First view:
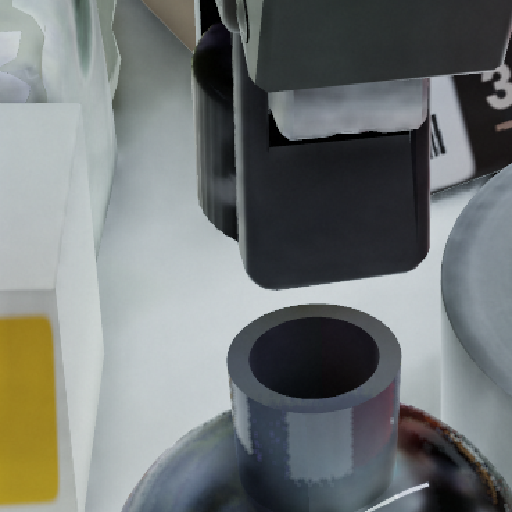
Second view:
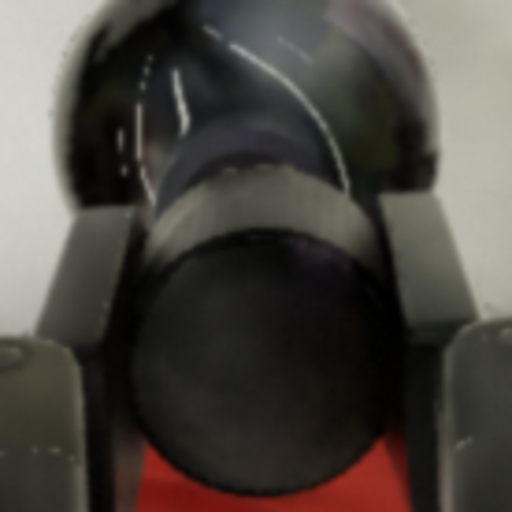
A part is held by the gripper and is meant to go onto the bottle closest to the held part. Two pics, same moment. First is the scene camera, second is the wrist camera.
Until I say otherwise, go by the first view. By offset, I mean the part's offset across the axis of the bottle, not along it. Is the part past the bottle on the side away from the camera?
Yes
